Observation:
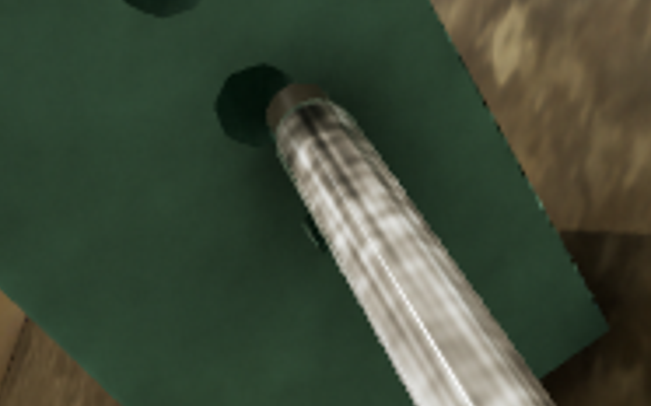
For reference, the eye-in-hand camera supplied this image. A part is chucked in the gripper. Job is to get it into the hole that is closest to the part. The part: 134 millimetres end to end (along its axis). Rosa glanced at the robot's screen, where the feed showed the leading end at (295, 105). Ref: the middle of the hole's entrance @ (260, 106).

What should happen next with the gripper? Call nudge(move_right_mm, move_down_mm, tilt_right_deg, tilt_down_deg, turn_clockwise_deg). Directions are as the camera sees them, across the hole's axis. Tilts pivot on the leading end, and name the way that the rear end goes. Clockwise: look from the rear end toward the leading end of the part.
nudge(-4.3, -0.2, -4, -12, 0)
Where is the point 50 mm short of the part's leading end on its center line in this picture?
(459, 367)
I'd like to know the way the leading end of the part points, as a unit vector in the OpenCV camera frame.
[-0.47, -0.60, 0.65]
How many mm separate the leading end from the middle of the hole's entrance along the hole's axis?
1 mm
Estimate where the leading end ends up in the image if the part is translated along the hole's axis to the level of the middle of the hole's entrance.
(293, 102)
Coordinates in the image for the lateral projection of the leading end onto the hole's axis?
(262, 109)
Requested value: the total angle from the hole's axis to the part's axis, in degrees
12°
